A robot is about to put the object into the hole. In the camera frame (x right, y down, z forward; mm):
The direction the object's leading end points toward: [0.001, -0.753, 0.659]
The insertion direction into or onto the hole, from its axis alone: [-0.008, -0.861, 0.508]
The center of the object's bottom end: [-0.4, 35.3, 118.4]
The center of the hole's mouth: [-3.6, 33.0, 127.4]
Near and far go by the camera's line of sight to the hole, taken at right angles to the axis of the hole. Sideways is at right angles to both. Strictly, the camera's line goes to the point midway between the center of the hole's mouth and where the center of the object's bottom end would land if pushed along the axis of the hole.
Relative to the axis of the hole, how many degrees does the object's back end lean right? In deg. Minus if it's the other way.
-1

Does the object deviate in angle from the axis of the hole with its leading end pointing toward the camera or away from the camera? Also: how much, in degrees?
away, 11°

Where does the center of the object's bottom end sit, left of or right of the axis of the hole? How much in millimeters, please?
right, 3.0 mm

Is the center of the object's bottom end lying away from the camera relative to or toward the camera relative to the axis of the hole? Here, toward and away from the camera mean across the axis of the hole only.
toward
